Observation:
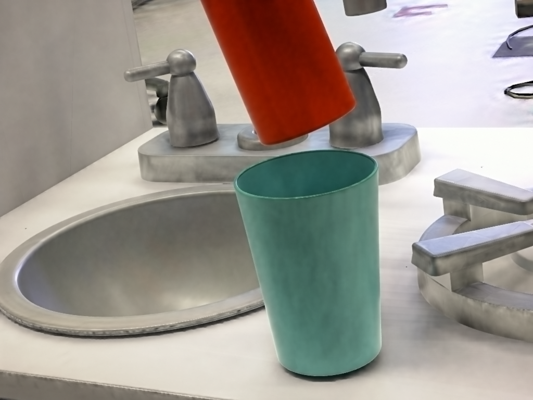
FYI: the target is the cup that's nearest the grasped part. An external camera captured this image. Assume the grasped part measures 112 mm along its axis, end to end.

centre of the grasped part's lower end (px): (309, 125)
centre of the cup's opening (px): (305, 172)
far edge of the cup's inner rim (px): (302, 152)
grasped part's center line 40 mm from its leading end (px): (262, 14)
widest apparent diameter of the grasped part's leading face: 103 px
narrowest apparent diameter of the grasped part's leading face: 15 px
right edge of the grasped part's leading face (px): (357, 105)
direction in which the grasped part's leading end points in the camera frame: [0.39, 0.90, 0.19]
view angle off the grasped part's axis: 82 degrees
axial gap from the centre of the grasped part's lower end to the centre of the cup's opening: 13.3 mm
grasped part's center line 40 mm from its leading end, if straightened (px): (293, 7)
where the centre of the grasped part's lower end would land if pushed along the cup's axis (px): (314, 162)
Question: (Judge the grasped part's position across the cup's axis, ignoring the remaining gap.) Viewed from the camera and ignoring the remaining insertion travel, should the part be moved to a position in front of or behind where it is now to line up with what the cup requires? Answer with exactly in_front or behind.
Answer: in_front
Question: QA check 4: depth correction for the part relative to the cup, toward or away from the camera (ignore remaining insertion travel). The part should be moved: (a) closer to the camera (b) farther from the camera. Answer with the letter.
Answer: a
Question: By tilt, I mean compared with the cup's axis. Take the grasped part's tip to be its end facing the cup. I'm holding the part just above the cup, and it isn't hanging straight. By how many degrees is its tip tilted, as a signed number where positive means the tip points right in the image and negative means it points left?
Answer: 15°
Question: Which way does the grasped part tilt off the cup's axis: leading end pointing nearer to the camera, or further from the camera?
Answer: nearer
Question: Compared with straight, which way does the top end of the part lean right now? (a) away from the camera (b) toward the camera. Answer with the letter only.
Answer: a
